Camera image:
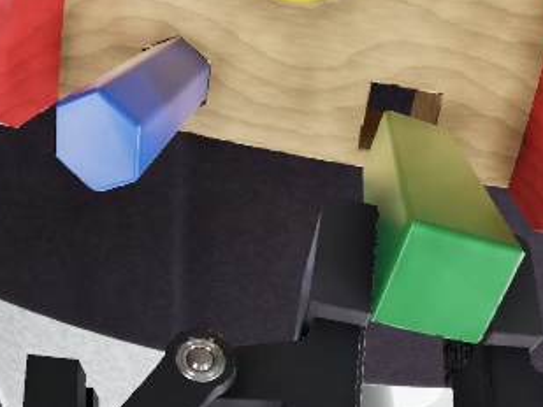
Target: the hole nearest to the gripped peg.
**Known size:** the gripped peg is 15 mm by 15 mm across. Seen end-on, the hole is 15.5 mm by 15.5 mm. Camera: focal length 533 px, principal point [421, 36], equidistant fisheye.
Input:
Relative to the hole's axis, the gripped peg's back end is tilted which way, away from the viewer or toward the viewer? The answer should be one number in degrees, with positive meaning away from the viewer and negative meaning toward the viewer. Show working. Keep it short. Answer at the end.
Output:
Leading end at [406, 151]
50 mm back along its center line: [442, 273]
If it were straight, that would be at [452, 299]
The difference has a component of 27.2 px toward the viewer
At about 6.04 px/mm, that's 27.2 / 6.04 = 4.5 mm
Its back end leans asin(4.5 / 50) = 5° that way, so its leading end points away from the viewer
Final answer: -5

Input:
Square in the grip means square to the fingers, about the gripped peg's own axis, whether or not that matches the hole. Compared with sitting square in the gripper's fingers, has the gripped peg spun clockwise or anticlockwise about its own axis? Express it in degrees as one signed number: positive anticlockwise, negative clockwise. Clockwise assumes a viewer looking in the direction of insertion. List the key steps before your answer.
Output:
Across its leading end, its midline runs from [372, 140] to [439, 161]
Square in the fingers, that would run from [372, 143] to [440, 159]
So it's rolled about 5° clockwise
Final answer: -5

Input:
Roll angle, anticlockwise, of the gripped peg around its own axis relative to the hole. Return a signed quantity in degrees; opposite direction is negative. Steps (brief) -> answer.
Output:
Across its leading end, its midline runs from [372, 140] to [439, 161]
Matched to the hole, that would run from [371, 144] to [441, 157]
So it's rolled about 8° clockwise
Final answer: -8

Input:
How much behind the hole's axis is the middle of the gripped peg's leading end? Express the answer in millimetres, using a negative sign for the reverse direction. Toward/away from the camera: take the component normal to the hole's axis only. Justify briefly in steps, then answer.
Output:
Leading end at [406, 151], hole at [399, 121]
Gap along the axis ≈ 5.0 mm
Pushed straight in, it lands at [404, 142]
Its miss has a component of 20.9 px away from the viewer
Scale that way ≈ 4.25 px/mm
Offset = 20.9 / 4.25 = 4.9 mm
Final answer: +4.9
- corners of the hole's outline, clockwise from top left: [371, 81], [442, 94], [426, 159], [357, 148]
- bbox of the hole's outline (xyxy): [357, 81, 442, 159]
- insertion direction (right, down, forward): [-0.14, -0.18, 0.97]
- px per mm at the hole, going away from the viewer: 4.3
